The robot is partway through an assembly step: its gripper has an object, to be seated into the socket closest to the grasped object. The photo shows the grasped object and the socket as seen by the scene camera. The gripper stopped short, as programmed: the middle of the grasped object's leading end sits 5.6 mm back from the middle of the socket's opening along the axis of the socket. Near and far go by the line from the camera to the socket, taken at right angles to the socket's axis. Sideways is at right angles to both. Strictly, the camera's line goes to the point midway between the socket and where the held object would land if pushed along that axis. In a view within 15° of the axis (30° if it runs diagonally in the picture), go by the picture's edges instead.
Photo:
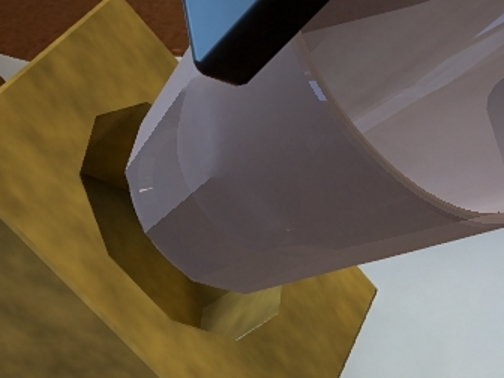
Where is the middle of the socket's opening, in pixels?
(191, 218)

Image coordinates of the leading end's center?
(210, 202)

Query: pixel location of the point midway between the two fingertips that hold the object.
(357, 113)

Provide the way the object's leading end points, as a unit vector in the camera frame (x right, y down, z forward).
[-0.67, 0.32, 0.67]

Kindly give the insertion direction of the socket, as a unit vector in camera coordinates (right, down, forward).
[-0.74, 0.40, 0.54]

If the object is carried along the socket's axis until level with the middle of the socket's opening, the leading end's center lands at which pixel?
(190, 217)

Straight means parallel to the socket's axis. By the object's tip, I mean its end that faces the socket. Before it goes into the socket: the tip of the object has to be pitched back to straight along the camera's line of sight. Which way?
Toward the lens

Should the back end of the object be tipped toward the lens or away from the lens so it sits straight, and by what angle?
Away from the lens, 9.6°
